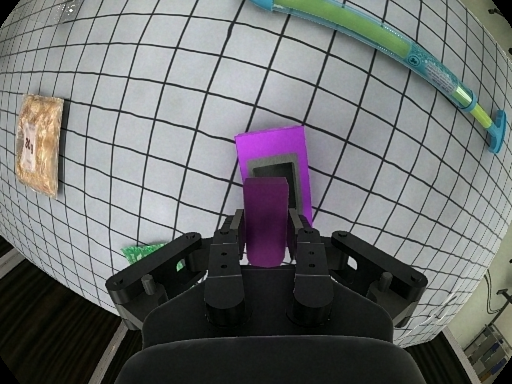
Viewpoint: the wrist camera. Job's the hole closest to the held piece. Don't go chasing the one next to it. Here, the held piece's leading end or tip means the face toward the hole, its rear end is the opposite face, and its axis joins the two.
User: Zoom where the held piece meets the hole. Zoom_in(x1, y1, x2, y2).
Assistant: zoom_in(210, 130, 350, 270)
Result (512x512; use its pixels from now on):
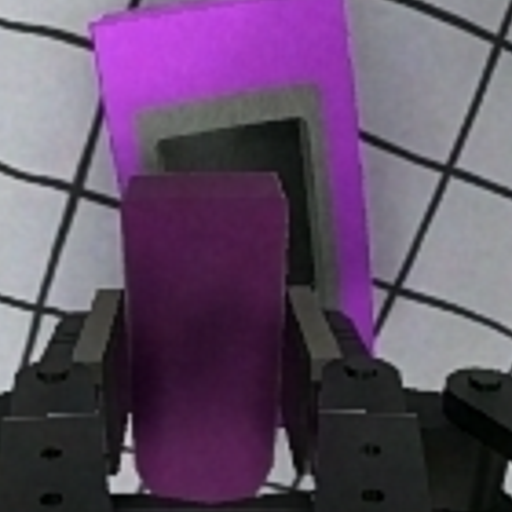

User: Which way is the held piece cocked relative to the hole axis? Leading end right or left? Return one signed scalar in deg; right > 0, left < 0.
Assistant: 1

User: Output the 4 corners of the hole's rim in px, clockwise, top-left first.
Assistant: (153, 138), (307, 115), (332, 380), (197, 399)

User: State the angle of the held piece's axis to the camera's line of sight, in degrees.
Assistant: 26°

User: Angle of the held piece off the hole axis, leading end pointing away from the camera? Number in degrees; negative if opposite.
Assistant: -1

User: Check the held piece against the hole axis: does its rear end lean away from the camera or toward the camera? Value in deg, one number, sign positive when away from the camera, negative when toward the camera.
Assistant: 1

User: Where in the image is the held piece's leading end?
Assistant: (202, 308)

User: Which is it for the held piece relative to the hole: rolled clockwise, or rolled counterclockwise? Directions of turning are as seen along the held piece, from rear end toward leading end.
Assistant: Clockwise

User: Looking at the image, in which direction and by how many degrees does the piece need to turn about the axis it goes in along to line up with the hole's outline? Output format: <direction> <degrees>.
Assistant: counterclockwise 8

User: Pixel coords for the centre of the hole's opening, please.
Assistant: (249, 267)

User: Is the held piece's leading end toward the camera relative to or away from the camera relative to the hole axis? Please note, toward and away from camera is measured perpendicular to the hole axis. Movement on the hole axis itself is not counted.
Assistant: Away

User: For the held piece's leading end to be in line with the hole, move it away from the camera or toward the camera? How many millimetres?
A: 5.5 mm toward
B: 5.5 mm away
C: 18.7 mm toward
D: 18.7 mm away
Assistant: A

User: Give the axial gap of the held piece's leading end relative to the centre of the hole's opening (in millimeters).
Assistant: 6.9 mm

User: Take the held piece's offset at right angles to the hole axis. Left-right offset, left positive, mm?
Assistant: 11.4 mm

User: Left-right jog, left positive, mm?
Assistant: -11.4 mm

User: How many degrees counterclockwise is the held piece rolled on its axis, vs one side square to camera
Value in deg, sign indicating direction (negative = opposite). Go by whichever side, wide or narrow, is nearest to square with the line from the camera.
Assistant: -1

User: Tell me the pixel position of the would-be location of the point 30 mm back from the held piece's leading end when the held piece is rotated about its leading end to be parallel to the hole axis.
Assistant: (205, 377)

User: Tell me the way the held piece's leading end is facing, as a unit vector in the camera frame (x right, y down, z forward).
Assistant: [0.03, -0.34, 0.94]
